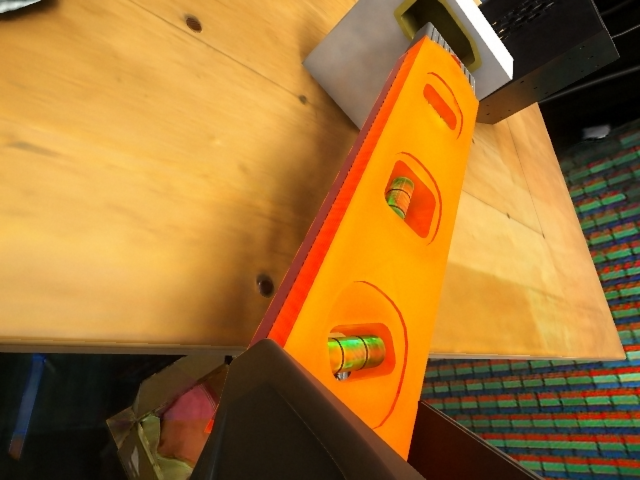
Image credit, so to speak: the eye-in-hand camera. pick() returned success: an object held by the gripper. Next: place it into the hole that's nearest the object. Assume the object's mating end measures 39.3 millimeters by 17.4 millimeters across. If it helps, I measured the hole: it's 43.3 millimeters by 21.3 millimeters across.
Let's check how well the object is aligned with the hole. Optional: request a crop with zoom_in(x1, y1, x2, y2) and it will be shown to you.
zoom_in(280, 0, 610, 330)
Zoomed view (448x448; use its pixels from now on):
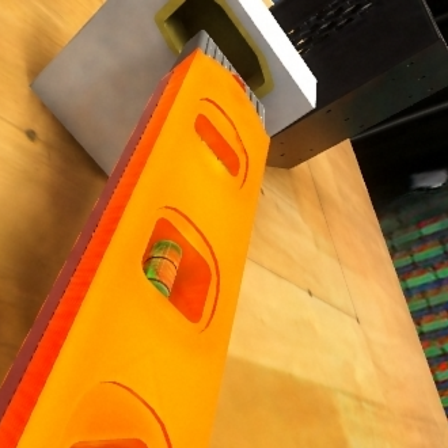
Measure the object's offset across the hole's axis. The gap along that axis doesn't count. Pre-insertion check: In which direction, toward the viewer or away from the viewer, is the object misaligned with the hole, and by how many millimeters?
Away from the viewer, 5 mm
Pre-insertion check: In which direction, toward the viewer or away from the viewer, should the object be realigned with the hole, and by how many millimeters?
Toward the viewer, 5 mm
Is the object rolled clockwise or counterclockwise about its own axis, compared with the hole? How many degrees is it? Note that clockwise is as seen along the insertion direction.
0 degrees
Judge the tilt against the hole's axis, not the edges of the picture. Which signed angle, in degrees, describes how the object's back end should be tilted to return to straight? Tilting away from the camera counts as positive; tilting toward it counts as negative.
-4°
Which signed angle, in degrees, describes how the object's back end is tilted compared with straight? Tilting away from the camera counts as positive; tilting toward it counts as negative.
+4°
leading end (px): [226, 75]
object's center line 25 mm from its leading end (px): [215, 105]
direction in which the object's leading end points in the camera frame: [0.35, -0.71, 0.61]
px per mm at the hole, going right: 2.6
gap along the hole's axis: 6 mm
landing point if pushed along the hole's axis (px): [228, 70]
